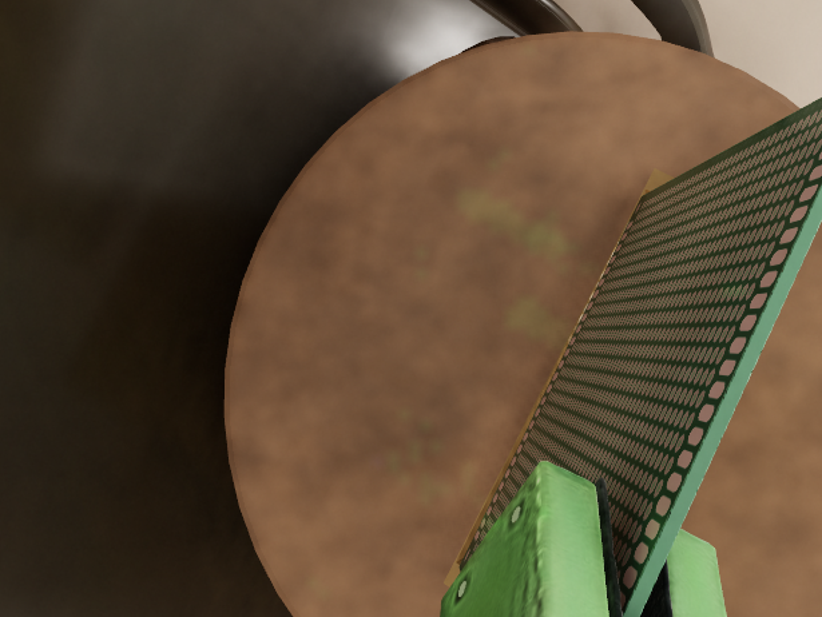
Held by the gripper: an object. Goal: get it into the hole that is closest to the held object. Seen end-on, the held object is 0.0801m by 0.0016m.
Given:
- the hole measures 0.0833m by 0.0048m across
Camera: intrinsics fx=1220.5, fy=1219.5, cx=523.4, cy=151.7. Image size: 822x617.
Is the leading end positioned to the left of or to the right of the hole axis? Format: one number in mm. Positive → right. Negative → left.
-0.2
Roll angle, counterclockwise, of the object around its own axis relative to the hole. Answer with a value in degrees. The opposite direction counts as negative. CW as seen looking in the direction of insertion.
0.8
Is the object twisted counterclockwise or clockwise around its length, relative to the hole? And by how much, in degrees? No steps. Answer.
Counterclockwise, 0.8 deg
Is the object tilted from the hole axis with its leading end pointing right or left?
Left
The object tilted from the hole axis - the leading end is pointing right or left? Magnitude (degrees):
Left, 17.4 deg
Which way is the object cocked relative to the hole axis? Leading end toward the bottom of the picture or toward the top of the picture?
Up
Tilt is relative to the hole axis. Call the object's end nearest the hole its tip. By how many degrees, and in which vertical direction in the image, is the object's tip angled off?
3.3° up
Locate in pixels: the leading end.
(556, 377)
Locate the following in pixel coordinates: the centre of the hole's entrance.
(562, 378)
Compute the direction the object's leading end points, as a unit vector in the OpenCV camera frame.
[-0.11, 0.15, 0.98]
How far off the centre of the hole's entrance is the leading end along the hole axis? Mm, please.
Hard to tell when looking along the axis: probably 0 to 11 mm. A look from the side would help.
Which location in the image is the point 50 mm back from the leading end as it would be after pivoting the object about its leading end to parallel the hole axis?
(503, 369)
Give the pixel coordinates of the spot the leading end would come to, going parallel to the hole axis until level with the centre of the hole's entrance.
(561, 378)
